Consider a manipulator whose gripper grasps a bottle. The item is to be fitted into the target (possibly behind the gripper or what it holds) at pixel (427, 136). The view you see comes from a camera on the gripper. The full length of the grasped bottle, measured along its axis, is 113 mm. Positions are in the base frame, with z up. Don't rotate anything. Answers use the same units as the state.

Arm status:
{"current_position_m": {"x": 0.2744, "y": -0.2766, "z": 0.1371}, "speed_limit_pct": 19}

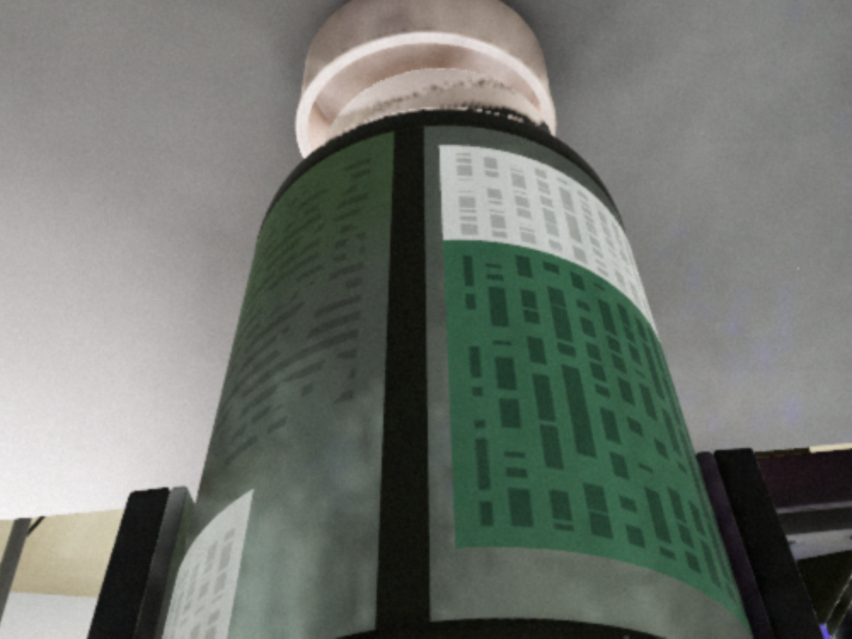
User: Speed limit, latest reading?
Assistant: 19%
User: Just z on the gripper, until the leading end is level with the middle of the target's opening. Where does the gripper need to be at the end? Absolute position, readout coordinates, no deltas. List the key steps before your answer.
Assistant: Now at {"x": 0.2744, "y": -0.2766, "z": 0.1371}
Move by {"x": 0.0000, "y": 0.0000, "z": -0.0084}
x: 0.2744 + 0.0000 = 0.2744
y: -0.2766 + 0.0000 = -0.2766
z: 0.1371 - 0.0084 = 0.1287
Answer: {"x": 0.2744, "y": -0.2766, "z": 0.1287}
